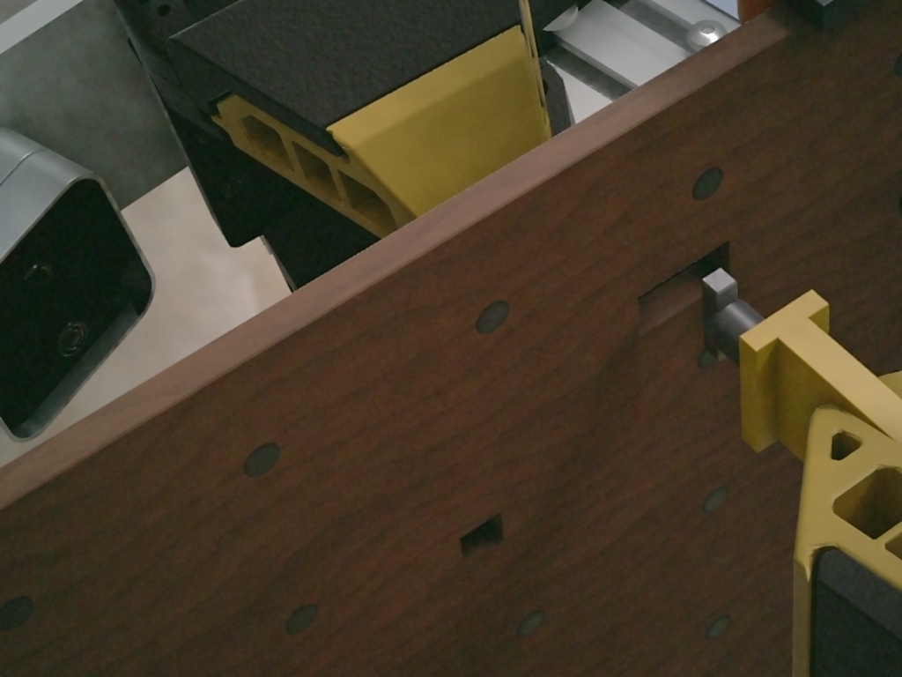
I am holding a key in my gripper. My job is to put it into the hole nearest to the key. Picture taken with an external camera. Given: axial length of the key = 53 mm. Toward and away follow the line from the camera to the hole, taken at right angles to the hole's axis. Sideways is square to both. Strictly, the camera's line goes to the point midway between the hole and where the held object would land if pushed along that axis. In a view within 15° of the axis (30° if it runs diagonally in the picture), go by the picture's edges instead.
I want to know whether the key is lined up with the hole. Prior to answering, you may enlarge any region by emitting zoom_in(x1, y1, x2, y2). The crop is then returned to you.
zoom_in(550, 140, 880, 470)
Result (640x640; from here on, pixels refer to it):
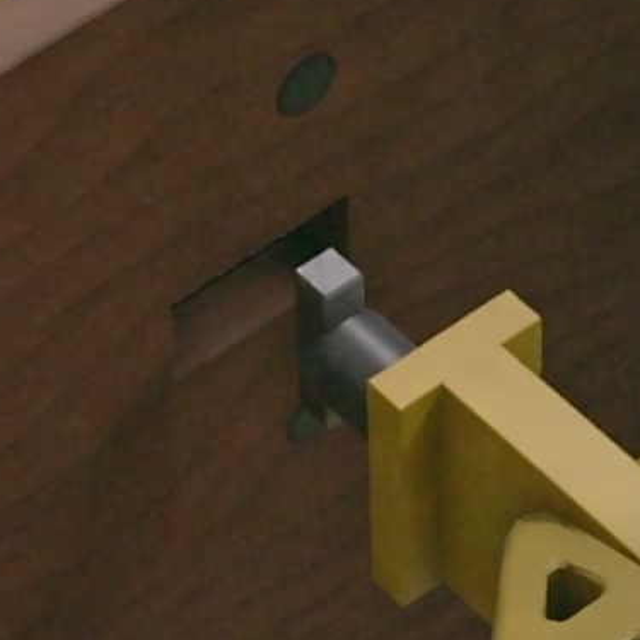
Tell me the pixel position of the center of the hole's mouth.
(260, 286)
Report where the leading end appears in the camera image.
(314, 324)
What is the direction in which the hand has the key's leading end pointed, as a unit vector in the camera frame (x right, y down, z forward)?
[-0.58, -0.58, 0.57]
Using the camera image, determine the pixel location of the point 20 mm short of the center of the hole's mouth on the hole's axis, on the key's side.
(424, 436)
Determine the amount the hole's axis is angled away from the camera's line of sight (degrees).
58.9
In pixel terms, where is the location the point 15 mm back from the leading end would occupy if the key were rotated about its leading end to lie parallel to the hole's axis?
(439, 438)
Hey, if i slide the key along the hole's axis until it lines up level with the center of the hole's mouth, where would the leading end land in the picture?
(252, 269)
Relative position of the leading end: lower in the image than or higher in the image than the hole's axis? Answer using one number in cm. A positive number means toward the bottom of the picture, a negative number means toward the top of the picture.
-0.1
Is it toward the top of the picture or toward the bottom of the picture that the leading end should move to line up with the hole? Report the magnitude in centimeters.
0.1 cm down
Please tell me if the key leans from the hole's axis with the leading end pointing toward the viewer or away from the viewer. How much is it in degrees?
0.7° away
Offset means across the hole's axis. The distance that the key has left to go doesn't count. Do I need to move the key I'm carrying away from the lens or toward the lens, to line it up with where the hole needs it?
I need to move it away from the lens.
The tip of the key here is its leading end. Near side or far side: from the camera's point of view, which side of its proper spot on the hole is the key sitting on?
Near side
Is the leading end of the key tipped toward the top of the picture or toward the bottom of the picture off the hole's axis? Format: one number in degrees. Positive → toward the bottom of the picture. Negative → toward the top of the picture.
0.3
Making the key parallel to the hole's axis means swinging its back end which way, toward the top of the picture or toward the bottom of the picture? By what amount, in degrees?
0.3° down
